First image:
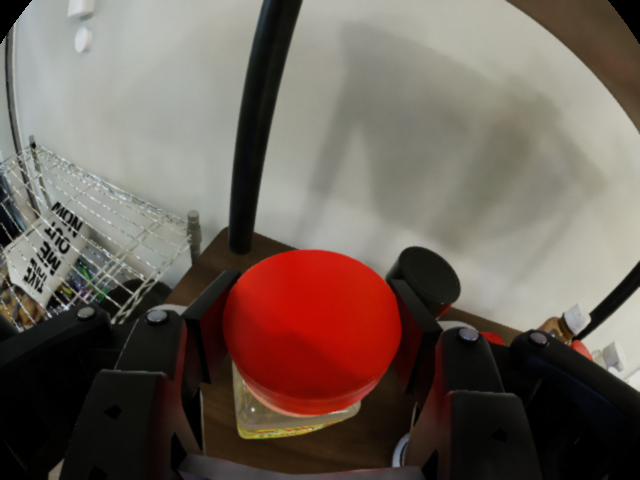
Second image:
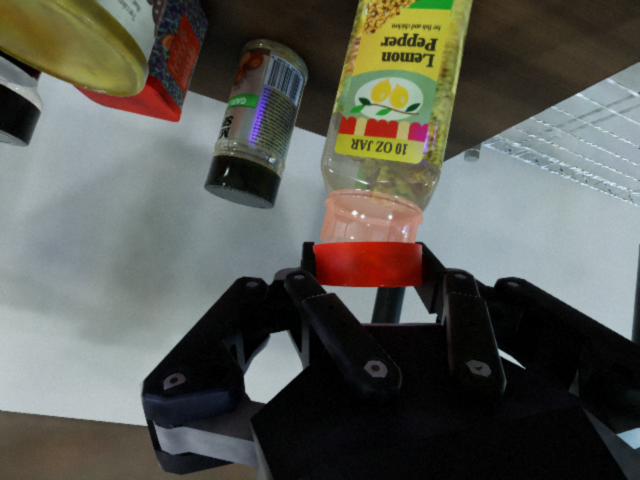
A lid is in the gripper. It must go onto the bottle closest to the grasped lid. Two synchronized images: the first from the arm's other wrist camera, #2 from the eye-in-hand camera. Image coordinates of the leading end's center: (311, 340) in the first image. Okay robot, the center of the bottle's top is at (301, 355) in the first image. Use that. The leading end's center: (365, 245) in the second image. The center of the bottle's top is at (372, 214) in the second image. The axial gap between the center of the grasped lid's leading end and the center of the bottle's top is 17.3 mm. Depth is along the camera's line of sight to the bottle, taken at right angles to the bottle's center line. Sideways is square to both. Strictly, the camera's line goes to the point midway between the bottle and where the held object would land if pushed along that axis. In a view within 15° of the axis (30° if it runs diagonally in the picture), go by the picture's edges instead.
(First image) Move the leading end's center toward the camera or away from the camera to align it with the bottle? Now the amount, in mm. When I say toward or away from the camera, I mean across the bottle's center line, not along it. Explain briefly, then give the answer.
The first image: leading end at (311, 340), bottle at (301, 355)
The second image: leading end at (365, 245), bottle at (372, 214)
Let g be the gap along the axis, d the offset away from the first image's camera, and s the offset to the right in the first image
s ≈ 0.2 mm
In the first image it looks 6.6 mm out along the axis: 0.42 g + 0.91 d = 6.6
In the second image it looks 16.6 mm out along the axis: 0.97 g + 0.21 d - 0.13 s = 16.6
Solving: g = 17.3 mm, d = -0.7 mm
Answer: away, 0.7 mm
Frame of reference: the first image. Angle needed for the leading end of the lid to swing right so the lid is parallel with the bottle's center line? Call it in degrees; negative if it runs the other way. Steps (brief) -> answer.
Leading end at (311, 340)
20 mm back along its center line: (313, 308)
If it were straight, that would be at (327, 311)
The difference has a component of 14.6 px left
At about 3.4 px/mm, that's 14.6 / 3.4 = 4.3 mm
Its tail end leans asin(4.3 / 20) = 12° that way, so its leading end points right
Answer: -12
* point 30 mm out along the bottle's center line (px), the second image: (360, 269)
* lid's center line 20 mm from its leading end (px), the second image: (366, 284)
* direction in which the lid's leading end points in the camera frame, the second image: [0.00, -1.00, 0.09]
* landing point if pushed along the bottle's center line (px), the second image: (372, 214)
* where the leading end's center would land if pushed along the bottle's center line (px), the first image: (301, 356)
